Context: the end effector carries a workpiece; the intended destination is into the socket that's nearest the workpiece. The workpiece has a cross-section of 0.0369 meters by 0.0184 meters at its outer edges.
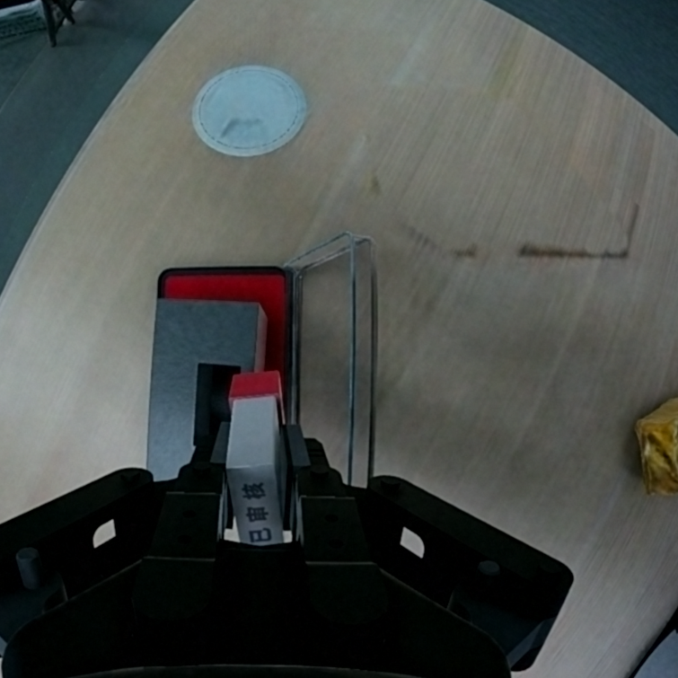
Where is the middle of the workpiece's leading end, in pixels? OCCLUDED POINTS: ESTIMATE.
(261, 413)
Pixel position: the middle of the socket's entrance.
(216, 406)
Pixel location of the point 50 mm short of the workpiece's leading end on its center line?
(258, 485)
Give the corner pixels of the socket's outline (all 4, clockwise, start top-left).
(197, 362), (241, 365), (235, 450), (192, 446)
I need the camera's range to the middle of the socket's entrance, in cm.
20.8 cm
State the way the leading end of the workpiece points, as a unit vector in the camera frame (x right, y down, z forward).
[0.01, -0.40, 0.91]
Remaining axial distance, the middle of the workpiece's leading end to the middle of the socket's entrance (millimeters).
Can't tell exactly when looking along the axis: roughly 9 to 31 mm. A side view would help.
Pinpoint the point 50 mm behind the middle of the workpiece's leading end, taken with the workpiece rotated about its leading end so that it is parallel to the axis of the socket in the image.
(247, 427)
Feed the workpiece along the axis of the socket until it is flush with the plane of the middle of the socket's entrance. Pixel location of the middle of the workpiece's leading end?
(264, 410)
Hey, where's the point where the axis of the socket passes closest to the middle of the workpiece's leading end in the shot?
(209, 409)
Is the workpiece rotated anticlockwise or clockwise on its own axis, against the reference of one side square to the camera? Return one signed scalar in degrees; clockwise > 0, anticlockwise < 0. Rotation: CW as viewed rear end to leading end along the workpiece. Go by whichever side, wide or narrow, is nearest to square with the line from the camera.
-9
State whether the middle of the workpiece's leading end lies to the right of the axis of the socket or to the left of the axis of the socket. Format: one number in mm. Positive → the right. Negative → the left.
21
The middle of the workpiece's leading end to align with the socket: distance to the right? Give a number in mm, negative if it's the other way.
-21
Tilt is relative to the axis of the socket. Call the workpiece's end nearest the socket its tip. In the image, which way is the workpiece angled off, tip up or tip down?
Tip up
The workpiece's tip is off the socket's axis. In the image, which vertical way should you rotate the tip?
Down
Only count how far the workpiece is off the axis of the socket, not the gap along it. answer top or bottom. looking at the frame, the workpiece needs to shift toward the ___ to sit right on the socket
top
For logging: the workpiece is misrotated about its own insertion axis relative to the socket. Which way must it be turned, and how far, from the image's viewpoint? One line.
clockwise 9 degrees
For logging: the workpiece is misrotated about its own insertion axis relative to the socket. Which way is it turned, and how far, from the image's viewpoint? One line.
counterclockwise 9 degrees
